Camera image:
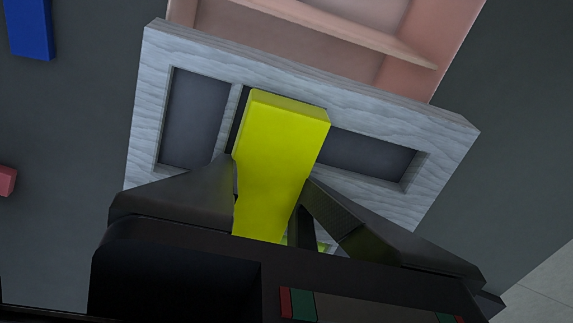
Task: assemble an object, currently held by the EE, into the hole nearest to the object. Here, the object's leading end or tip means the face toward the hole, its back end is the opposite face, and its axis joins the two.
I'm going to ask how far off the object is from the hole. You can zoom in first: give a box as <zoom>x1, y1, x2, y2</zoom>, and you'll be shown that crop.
<zoom>90, 0, 400, 310</zoom>
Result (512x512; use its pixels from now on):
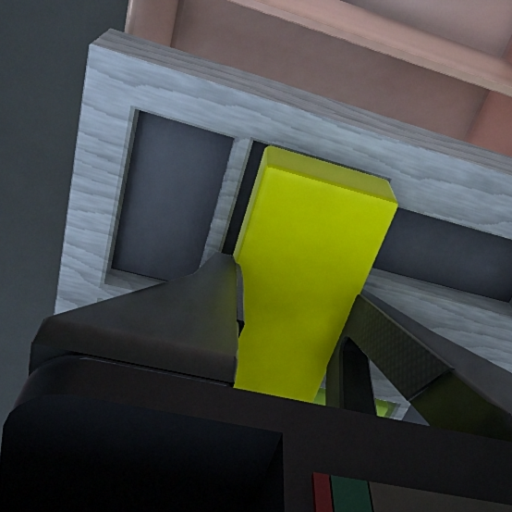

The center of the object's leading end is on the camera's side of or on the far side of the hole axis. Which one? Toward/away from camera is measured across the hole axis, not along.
Camera's side

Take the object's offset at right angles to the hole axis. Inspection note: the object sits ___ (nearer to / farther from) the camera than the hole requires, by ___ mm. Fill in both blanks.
Nearer to, 2.1 mm

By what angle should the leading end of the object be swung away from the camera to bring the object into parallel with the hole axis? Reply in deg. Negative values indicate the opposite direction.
-0.9

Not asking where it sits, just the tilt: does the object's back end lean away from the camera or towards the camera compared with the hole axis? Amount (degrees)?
Towards, 0.9 degrees

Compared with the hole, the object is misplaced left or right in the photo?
Right

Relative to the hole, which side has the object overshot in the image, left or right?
Right

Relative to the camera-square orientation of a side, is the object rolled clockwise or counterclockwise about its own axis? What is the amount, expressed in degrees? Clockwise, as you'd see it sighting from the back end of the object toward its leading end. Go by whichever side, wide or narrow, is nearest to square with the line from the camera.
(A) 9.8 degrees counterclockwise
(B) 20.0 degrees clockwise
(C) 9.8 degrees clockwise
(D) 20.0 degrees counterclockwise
B
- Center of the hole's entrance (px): [282, 272]
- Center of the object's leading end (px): [290, 271]
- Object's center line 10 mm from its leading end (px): [291, 294]
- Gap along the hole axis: 2.7 mm
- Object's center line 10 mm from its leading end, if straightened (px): [291, 294]
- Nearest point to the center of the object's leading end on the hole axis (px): [282, 278]
